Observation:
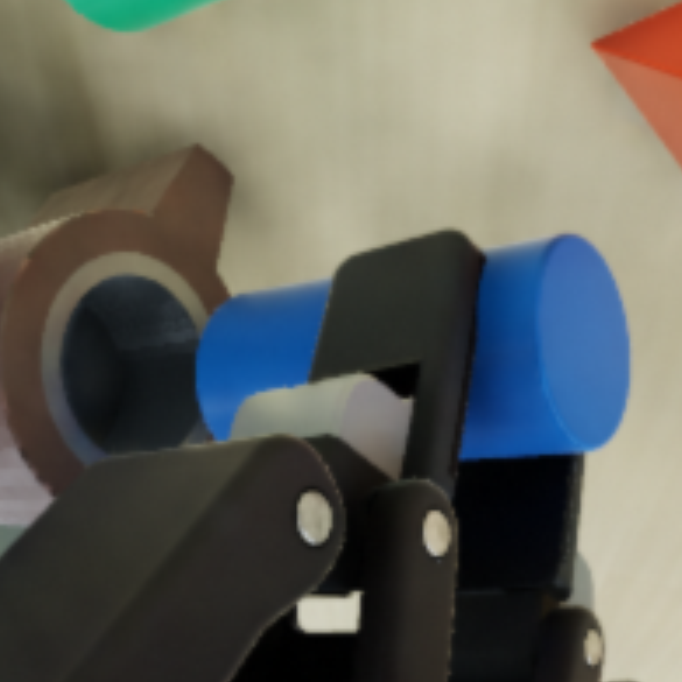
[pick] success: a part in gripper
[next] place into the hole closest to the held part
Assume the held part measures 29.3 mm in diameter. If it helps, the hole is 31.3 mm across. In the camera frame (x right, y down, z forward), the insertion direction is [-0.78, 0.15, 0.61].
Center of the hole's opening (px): [137, 368]
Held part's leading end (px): [257, 379]
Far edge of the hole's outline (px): [205, 360]
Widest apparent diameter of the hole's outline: 189 px
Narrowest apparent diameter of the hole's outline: 144 px
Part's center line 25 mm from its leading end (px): [376, 366]
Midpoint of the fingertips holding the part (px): [473, 313]
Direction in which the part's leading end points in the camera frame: [-0.78, 0.15, 0.61]
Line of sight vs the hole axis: 40 degrees
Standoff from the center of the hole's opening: 12.7 mm
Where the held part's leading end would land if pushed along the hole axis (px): [205, 385]
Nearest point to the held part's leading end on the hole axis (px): [189, 361]
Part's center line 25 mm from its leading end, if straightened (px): [376, 366]

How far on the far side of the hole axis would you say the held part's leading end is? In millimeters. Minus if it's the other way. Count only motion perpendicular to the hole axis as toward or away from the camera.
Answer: 15.0

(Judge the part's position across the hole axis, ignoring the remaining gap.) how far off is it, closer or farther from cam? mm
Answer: farther, 15.0 mm

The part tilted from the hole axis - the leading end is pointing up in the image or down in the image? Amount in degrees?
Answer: 0 degrees
